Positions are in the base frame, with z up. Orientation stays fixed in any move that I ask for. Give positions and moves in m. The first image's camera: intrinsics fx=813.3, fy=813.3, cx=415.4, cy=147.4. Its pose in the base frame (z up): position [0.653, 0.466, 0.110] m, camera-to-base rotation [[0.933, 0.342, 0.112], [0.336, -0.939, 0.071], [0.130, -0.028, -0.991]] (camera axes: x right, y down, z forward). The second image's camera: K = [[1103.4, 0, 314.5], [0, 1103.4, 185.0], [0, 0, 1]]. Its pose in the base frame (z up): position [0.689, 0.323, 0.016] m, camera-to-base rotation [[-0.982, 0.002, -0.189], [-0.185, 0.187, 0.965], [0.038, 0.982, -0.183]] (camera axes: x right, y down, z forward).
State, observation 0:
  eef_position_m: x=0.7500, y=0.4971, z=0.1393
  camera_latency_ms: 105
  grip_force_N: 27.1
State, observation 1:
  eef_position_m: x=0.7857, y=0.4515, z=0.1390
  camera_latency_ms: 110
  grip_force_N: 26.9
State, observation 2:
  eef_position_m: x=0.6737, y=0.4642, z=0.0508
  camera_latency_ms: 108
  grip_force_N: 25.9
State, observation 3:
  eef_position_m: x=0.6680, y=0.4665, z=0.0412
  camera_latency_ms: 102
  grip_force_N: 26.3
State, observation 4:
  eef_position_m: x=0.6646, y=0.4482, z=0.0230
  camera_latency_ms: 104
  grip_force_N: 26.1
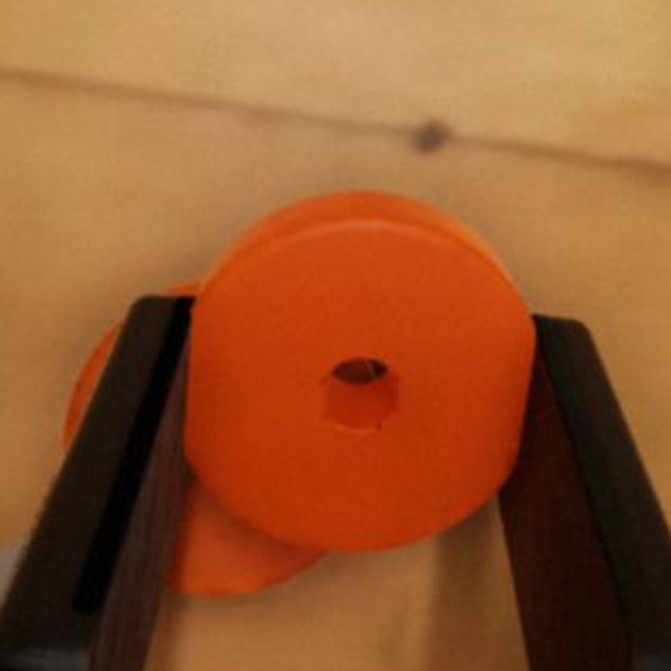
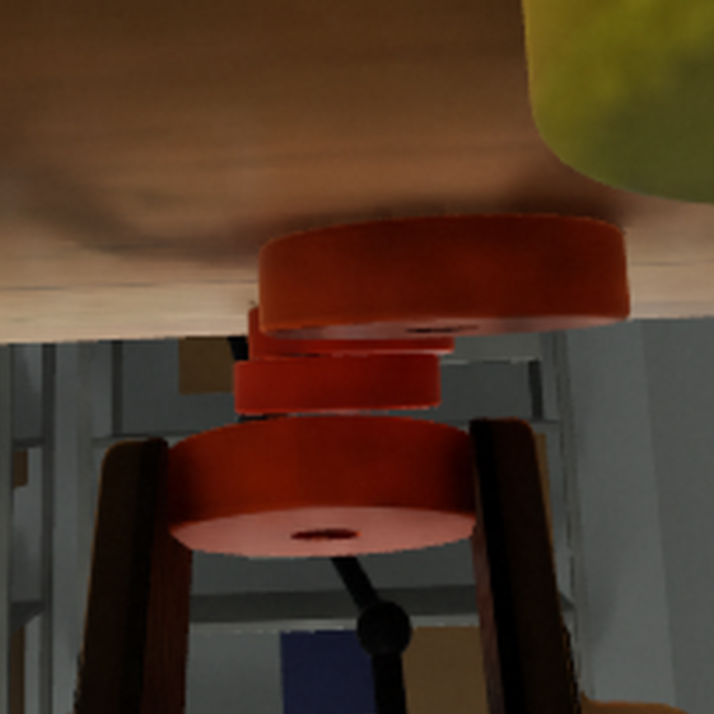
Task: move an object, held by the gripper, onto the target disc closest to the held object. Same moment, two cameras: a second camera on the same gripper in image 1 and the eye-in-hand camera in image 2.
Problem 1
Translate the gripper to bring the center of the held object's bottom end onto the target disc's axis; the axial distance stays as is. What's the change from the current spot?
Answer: x=-0.0097, y=-0.0171, z=0.0000

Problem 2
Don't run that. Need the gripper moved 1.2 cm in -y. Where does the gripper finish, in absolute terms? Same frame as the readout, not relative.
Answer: x=0.6646, y=0.4362, z=0.0230

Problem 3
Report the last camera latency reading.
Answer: 104 ms

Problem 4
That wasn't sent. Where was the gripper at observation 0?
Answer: x=0.7500, y=0.4971, z=0.1393
